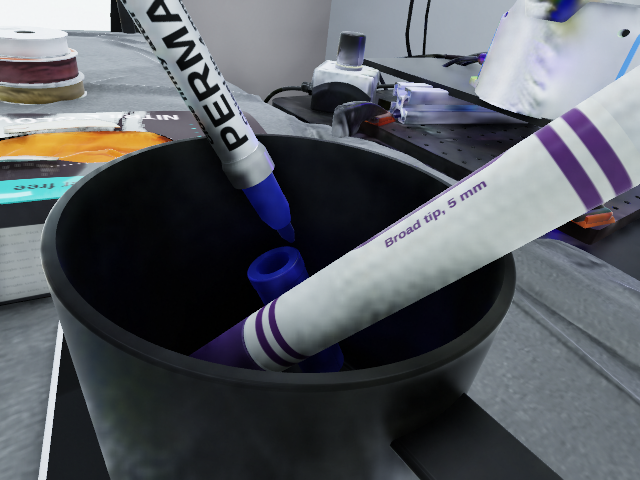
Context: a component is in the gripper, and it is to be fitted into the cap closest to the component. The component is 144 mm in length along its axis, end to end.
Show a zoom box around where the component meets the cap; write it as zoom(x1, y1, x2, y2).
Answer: zoom(200, 100, 400, 300)
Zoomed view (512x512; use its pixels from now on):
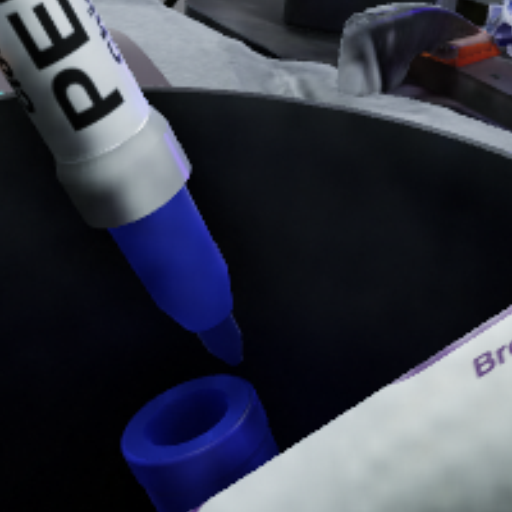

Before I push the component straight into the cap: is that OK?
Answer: Not yet. Swing the component's rear end 5° to the right and 6° away from the viewer, pivoting on its leading end. Shift the component 7.4 mm to the left. Then guide it straight in.

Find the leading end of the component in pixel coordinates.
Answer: (236, 361)

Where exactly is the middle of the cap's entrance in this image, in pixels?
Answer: (186, 416)

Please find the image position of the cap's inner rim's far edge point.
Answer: (178, 397)

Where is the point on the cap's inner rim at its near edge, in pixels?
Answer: (195, 436)

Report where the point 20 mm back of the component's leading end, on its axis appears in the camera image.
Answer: (151, 215)

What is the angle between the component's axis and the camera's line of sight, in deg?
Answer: 56

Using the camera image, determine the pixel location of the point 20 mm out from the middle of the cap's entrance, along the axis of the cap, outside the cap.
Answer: (109, 261)

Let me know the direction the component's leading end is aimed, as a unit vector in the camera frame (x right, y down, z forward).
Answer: [0.38, 0.72, 0.59]

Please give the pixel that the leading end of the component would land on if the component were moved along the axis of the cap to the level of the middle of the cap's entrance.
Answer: (247, 385)

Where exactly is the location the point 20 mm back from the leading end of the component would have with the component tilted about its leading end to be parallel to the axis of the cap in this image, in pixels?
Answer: (162, 200)
